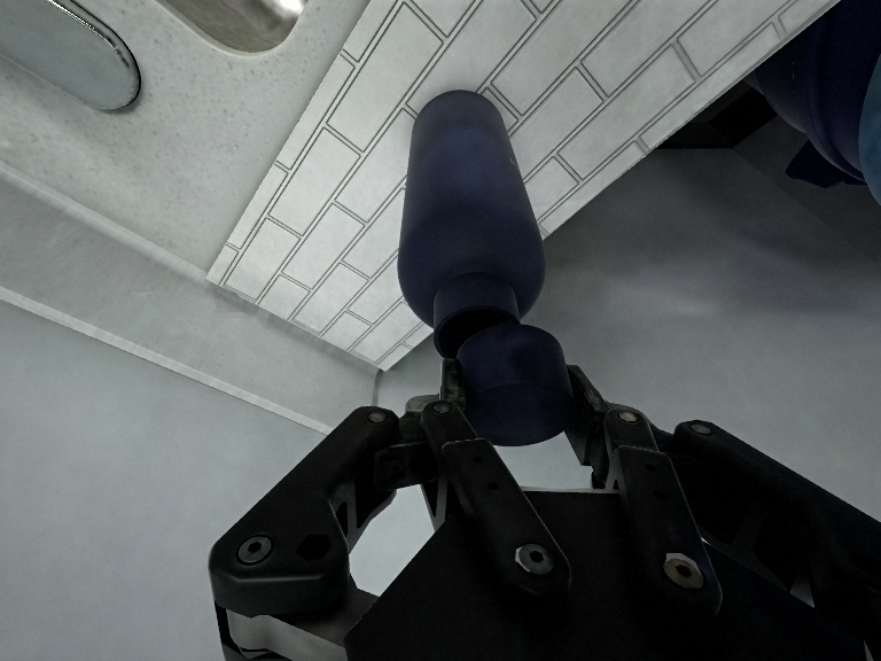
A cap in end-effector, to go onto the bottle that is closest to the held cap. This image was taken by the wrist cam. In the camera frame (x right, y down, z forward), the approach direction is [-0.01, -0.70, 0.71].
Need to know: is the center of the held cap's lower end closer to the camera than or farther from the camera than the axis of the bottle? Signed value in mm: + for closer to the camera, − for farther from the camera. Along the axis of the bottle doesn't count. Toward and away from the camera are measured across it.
-5
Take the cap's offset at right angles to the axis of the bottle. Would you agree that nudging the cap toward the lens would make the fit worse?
No
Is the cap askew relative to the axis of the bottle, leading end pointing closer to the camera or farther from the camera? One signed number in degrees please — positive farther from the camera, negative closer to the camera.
-1
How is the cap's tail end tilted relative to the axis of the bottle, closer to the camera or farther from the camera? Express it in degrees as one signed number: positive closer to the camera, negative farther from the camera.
-1
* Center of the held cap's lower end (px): (508, 359)
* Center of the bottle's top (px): (478, 339)
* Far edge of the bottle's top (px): (482, 367)
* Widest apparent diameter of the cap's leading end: 107 px
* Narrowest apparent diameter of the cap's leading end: 68 px
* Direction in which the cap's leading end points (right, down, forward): [0.02, -0.72, 0.69]
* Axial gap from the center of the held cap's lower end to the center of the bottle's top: 8 mm
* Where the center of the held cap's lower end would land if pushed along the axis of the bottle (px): (506, 344)
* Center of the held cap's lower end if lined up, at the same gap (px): (479, 354)
